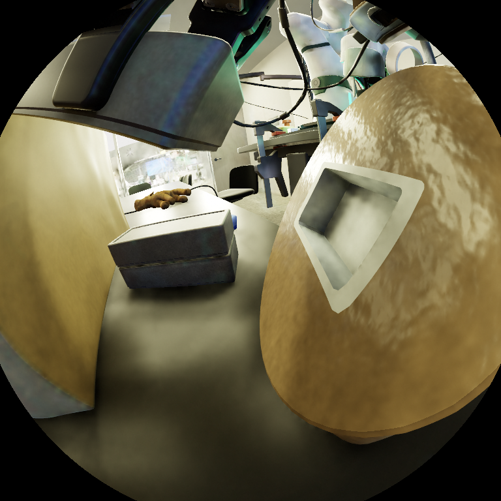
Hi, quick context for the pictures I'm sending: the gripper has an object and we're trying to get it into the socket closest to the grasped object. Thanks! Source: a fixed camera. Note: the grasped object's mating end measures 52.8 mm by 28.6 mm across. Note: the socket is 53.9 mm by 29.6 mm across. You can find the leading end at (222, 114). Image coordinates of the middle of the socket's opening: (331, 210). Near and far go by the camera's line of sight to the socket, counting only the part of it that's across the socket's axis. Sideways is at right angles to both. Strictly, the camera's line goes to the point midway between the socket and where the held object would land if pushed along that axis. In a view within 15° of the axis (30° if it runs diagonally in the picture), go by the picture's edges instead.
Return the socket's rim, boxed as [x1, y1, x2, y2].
[297, 167, 404, 296]
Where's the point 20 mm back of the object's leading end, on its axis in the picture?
(171, 98)
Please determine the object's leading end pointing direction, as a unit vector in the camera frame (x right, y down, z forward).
[0.90, 0.40, 0.18]
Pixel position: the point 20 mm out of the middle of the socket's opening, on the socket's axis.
(279, 185)
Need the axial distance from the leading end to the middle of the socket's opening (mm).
45.6
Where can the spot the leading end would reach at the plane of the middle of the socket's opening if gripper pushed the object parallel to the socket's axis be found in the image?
(346, 171)
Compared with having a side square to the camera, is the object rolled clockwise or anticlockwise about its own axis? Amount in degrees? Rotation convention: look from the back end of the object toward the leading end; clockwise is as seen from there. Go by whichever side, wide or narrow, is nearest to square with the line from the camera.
8° anticlockwise
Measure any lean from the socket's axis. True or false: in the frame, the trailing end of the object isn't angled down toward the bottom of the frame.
True
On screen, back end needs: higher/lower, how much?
Lower, 4°
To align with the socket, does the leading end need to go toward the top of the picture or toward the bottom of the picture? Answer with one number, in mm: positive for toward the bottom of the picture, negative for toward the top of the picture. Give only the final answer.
14.9
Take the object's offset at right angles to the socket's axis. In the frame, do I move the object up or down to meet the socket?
down
